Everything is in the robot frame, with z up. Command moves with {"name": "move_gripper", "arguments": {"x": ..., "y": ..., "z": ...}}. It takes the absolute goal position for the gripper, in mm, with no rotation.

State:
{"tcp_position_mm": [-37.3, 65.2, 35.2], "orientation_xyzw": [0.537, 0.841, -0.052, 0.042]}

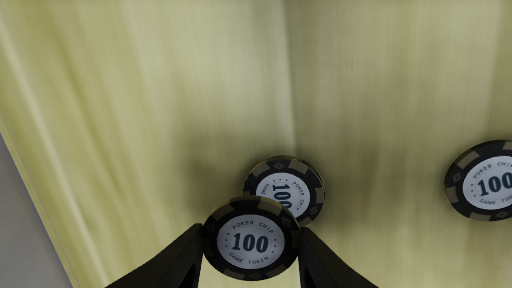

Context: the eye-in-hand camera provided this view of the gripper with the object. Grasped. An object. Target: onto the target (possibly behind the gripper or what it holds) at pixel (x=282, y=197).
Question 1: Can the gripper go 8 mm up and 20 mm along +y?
{"name": "move_gripper", "arguments": {"x": -37.3, "y": 85.2, "z": 43.2}}

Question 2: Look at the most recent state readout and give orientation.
[0.537, 0.841, -0.052, 0.042]

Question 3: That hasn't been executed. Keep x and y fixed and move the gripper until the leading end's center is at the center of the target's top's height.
{"name": "move_gripper", "arguments": {"x": -37.3, "y": 65.2, "z": 6.8}}
